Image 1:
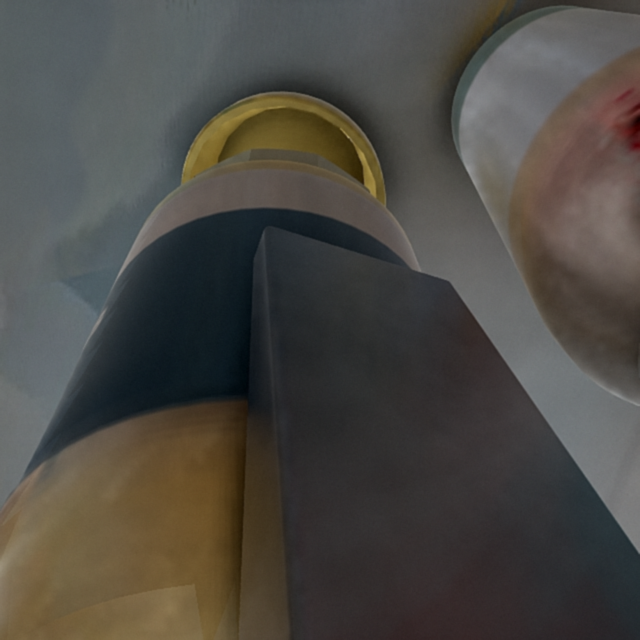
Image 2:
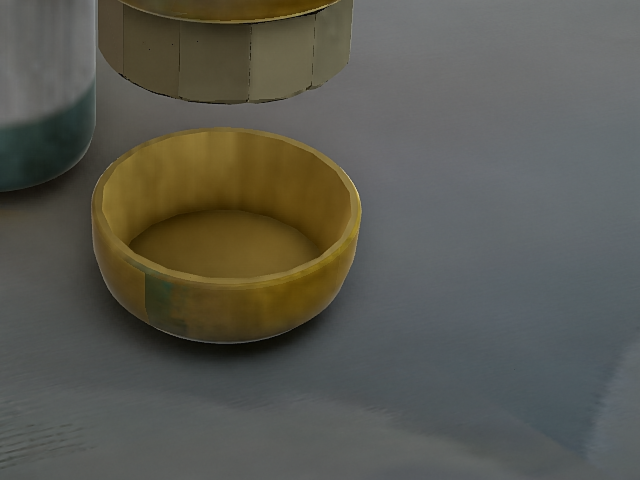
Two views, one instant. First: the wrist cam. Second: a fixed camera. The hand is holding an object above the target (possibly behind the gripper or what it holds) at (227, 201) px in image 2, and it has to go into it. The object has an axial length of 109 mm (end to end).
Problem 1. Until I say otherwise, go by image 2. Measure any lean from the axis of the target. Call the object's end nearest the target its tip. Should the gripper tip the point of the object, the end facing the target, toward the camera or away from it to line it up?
Away from it
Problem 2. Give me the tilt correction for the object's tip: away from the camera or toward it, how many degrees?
Away from the camera, 6.9°
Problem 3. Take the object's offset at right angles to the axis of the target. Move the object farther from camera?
No
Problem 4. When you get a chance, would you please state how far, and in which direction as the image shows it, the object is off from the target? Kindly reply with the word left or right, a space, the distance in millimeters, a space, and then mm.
left 1.6 mm
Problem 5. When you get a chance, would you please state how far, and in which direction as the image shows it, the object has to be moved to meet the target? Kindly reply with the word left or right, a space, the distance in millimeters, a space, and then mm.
right 1.6 mm
